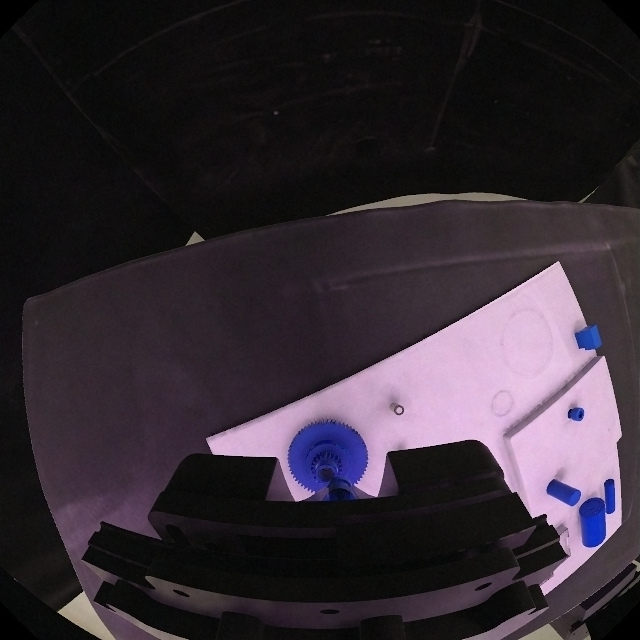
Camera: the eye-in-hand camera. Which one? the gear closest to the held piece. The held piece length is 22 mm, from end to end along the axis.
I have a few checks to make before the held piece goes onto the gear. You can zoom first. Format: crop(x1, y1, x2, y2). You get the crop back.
crop(290, 430, 390, 530)
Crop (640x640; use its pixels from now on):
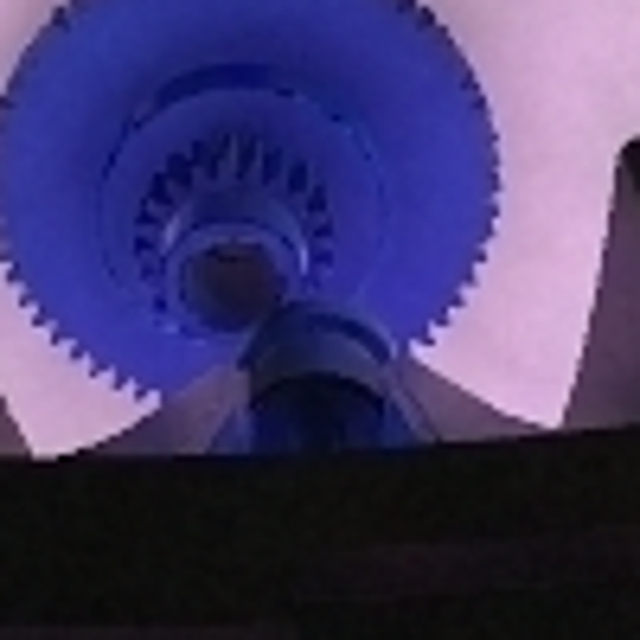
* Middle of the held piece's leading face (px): (316,365)
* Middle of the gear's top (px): (231,284)
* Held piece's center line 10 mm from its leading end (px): (317,415)
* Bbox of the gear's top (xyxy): [157, 217, 305, 349]
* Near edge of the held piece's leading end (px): (316,295)
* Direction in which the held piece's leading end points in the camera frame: [0.06, 0.10, 0.99]
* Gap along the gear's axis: 26.0 mm
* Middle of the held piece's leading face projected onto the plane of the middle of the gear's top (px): (310,268)
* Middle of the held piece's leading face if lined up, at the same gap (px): (225,382)

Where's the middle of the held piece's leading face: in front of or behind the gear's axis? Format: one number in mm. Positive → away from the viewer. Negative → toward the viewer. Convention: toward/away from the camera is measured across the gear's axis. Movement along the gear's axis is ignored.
-1.8
